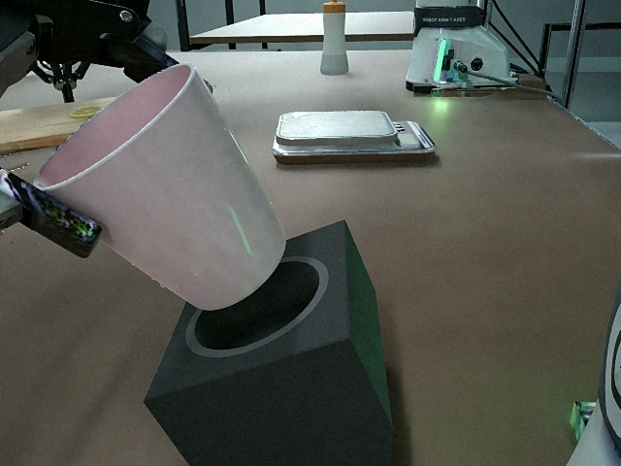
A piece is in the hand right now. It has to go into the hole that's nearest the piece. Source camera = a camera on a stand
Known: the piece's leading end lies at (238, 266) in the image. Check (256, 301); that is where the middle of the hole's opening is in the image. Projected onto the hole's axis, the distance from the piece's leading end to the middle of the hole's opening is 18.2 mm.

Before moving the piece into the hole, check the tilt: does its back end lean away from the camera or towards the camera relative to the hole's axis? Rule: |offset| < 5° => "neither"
Towards
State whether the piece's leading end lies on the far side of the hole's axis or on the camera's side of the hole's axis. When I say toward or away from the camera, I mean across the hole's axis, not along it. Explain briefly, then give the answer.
Leading end at (238, 266), hole at (256, 301)
Gap along the axis ≈ 18.2 mm
Pushed straight in, it lands at (255, 296)
Its miss has a component of 5.1 px away from the camera
Scale that way ≈ 0.97 px/mm
Offset = 5.1 / 0.97 = 5.3 mm
=> Far side
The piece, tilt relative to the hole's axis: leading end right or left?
Right
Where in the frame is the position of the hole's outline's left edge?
(194, 336)
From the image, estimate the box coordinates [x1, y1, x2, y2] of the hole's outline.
[194, 261, 319, 349]
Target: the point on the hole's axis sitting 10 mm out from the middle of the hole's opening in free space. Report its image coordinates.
(247, 285)
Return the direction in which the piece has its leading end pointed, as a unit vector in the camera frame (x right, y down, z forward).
[0.50, 0.68, 0.53]
